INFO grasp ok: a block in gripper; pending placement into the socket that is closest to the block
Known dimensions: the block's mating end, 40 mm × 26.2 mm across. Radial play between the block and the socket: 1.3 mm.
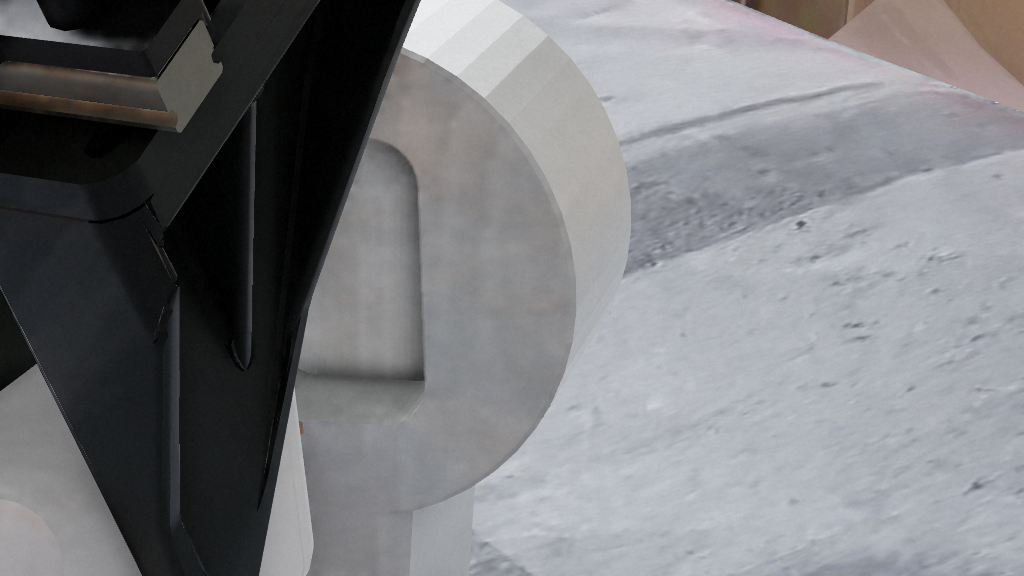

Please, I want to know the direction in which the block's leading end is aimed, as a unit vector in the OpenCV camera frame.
[0.46, -0.43, 0.78]
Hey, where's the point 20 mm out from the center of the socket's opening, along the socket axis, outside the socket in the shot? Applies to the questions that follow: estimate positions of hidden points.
x=277, y=327
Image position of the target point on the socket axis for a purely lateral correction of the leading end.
x=263, y=342
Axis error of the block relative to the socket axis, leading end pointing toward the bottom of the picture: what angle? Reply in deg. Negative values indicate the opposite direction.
-9
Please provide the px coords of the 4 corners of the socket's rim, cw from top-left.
x=218, y=131, x=416, y=140, x=426, y=428, x=235, y=414
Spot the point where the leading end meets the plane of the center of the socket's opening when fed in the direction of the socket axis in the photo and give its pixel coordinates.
x=341, y=316
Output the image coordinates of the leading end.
x=282, y=380
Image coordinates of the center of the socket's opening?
x=323, y=281
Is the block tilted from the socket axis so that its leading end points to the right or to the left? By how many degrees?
Right, 14°
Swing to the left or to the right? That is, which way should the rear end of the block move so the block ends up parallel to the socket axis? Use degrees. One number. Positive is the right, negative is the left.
14
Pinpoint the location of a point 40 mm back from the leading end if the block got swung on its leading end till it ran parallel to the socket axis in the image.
x=174, y=496
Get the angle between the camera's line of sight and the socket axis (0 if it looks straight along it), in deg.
26°
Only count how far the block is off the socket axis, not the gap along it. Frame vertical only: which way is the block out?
Toward the bottom
